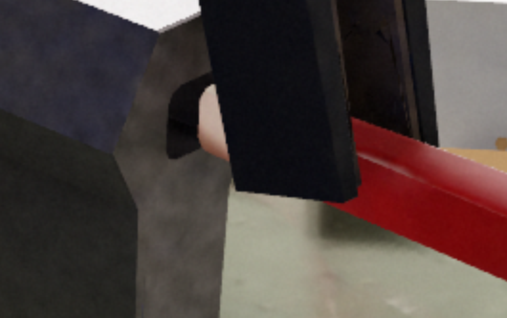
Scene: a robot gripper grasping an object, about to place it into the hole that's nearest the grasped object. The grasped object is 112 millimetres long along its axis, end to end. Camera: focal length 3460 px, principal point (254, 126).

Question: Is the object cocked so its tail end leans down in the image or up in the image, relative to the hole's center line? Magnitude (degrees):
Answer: up, 1°
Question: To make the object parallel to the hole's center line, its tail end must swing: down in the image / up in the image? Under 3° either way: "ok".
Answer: ok
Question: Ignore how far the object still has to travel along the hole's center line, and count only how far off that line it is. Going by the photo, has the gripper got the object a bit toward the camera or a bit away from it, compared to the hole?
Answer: A bit away from the camera, 1.7 mm.
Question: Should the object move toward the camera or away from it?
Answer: toward
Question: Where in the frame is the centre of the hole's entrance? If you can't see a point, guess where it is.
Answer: (194, 115)
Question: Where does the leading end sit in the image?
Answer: (208, 111)
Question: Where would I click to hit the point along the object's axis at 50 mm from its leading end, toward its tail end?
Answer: (429, 195)
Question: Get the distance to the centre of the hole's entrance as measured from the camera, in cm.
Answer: 63.7 cm
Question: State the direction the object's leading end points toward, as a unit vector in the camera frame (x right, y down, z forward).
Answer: [-0.79, -0.30, 0.54]
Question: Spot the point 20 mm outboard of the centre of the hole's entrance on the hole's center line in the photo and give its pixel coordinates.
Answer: (279, 149)
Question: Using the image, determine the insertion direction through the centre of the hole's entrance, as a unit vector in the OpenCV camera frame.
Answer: [-0.78, -0.31, 0.54]
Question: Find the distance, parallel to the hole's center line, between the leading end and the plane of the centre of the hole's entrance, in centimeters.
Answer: 0.14 cm
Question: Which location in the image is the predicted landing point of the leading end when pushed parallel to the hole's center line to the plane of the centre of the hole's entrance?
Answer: (202, 109)
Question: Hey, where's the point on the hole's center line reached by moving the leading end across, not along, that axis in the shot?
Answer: (200, 117)
